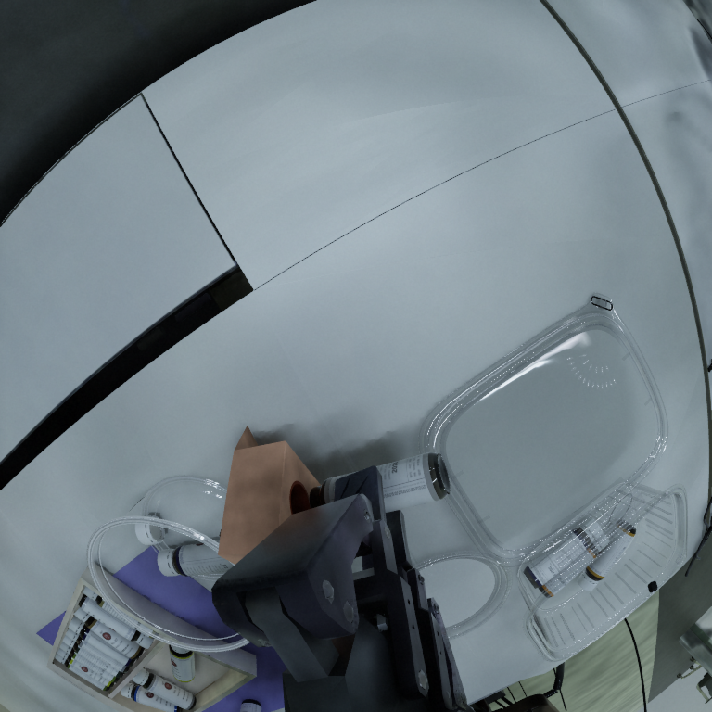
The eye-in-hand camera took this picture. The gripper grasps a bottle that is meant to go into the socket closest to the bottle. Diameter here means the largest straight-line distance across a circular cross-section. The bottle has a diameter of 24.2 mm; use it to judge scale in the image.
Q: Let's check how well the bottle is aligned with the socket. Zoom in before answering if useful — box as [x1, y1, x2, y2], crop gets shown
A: [240, 370, 510, 640]
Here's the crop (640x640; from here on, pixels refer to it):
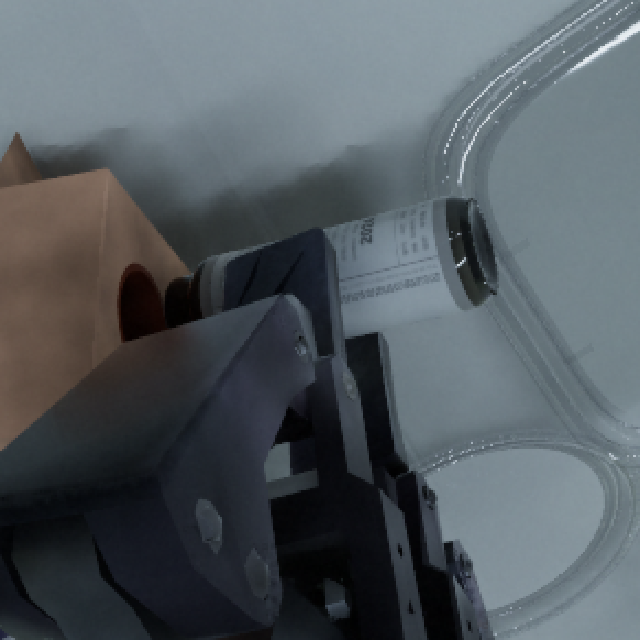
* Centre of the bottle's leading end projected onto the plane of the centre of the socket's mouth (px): (166, 318)
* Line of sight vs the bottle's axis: 59.7°
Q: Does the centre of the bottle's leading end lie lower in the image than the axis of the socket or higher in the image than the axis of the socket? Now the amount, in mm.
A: 1 mm higher
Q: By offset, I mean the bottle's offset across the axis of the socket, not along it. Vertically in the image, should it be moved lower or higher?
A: Lower
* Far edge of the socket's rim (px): (165, 322)
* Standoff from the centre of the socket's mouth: 5 mm
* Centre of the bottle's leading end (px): (186, 315)
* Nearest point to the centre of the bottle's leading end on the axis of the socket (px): (166, 322)
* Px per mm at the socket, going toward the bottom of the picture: 4.5
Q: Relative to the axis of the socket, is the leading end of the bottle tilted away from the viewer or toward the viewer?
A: Away
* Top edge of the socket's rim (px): (136, 269)
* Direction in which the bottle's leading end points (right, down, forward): [-0.89, 0.34, 0.31]
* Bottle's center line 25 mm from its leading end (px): (284, 295)
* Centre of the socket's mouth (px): (145, 325)
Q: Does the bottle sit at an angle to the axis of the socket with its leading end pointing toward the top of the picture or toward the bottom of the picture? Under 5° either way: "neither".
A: neither
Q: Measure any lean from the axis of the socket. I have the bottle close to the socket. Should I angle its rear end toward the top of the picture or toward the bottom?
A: Bottom
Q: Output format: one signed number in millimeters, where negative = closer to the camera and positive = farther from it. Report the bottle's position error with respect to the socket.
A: 13
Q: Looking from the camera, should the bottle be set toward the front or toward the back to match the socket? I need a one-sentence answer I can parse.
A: It should be set toward the front.
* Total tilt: 11.0°
